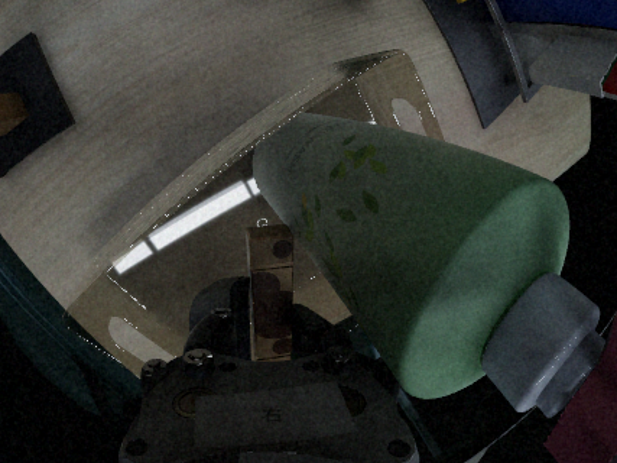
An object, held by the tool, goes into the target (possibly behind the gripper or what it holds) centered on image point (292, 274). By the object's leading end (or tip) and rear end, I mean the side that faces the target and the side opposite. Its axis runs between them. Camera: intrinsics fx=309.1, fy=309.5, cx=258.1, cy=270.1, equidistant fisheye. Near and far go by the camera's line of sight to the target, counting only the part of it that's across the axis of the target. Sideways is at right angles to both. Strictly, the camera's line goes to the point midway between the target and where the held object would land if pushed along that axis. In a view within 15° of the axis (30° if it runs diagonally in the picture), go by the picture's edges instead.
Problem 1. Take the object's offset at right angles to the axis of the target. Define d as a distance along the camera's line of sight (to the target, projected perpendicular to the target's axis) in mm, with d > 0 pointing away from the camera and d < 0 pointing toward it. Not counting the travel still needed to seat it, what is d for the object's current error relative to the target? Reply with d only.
6
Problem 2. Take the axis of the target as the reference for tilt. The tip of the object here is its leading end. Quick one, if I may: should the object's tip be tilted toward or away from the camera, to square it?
Toward
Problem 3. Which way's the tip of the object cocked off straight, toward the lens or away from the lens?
Away
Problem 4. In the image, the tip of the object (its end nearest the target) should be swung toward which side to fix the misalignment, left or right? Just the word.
left
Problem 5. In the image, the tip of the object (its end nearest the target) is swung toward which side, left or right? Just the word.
right
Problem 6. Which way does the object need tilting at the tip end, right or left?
Left
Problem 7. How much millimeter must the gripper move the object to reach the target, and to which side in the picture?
20 mm to the right
